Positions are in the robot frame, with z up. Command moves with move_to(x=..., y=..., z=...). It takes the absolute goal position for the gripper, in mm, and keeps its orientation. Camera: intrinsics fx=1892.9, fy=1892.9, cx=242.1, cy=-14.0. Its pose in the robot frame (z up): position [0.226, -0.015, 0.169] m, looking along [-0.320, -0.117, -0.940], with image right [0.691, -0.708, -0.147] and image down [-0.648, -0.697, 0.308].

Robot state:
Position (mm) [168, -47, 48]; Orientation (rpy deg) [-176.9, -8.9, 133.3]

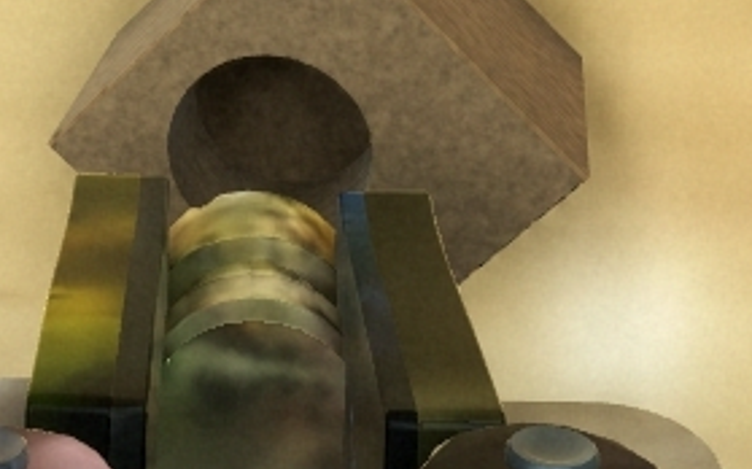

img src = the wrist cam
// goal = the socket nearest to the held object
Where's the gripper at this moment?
[168, -47, 48]

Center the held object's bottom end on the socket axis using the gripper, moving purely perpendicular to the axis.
move_to(x=171, y=-43, z=48)

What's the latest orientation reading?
[-176.9, -8.9, 133.3]
